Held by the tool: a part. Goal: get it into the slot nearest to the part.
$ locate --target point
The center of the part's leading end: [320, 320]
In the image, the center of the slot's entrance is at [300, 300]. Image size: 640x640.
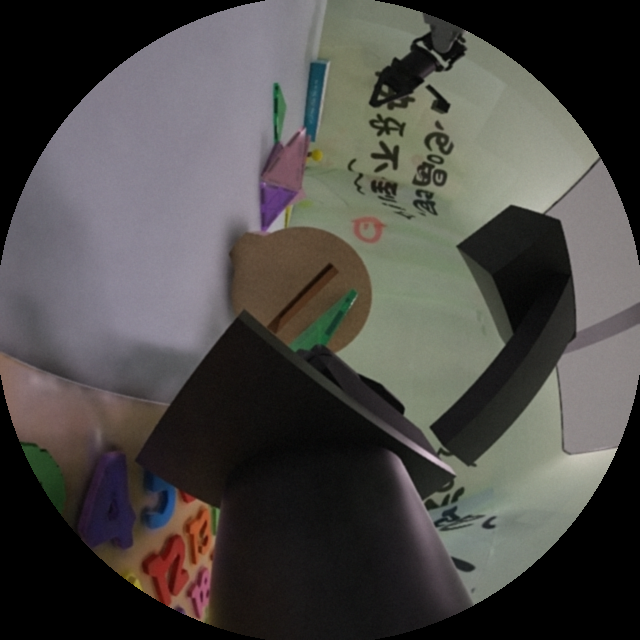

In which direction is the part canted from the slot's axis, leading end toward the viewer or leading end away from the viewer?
Toward
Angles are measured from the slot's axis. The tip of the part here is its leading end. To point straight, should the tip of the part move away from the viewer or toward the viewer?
away
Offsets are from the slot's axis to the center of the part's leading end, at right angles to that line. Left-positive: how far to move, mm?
16 mm
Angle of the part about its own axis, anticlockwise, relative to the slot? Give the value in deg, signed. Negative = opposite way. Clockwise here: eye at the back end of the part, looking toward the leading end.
-1
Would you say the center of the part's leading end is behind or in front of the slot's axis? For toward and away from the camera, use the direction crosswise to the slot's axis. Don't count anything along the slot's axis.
Behind
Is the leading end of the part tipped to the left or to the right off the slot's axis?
Right
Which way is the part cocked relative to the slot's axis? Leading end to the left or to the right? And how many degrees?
Right, 2°
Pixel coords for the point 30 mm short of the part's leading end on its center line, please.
[320, 340]
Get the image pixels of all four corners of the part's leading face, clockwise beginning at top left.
[288, 344], [352, 288], [357, 293], [293, 348]
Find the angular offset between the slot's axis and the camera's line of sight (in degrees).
19°
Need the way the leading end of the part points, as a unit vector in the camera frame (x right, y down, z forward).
[0.01, -0.43, 0.90]
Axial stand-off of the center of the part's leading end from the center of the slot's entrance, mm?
Unclear at this size: roughly 1 to 20 mm. A closer look would settle it.
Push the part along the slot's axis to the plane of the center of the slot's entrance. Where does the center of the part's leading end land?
[320, 314]
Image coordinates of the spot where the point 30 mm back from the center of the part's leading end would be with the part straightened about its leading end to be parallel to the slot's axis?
[322, 338]
